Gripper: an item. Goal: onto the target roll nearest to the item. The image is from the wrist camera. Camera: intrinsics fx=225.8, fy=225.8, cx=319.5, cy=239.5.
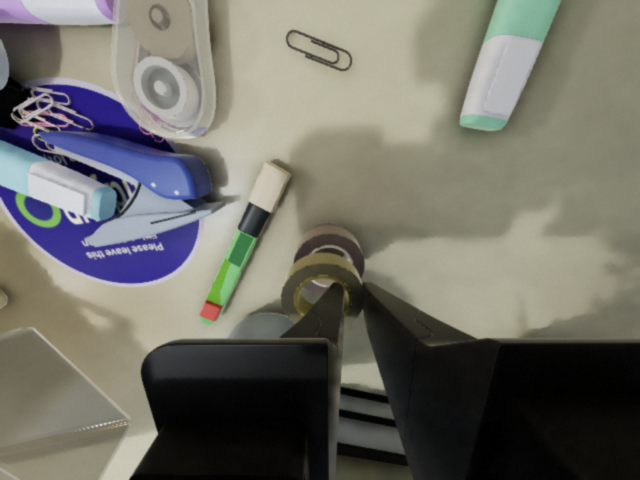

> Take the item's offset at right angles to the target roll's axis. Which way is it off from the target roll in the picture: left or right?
Left

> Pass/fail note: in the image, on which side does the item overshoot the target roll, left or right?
Left

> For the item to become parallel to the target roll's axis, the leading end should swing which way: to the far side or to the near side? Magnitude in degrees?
0°

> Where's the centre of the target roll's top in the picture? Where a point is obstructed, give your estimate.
[328, 267]

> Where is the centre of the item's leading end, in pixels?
[322, 286]

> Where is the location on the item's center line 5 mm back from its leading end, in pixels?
[322, 292]

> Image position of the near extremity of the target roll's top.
[327, 233]

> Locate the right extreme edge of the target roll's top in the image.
[365, 265]

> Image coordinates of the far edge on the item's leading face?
[324, 317]

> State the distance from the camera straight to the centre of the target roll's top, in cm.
13.1 cm

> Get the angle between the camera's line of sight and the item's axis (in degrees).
34°

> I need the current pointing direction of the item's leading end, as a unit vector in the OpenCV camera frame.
[0.00, -0.37, 0.93]

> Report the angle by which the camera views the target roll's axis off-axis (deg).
29°

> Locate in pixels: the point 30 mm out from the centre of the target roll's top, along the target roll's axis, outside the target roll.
[331, 300]

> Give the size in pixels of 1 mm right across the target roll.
1.7

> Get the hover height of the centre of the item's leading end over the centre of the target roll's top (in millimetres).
19.3 mm

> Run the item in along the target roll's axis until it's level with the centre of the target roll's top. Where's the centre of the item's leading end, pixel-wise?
[322, 267]

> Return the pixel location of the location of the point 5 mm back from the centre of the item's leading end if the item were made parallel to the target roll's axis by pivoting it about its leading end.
[322, 292]

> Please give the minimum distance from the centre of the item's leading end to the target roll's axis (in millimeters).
3.8 mm
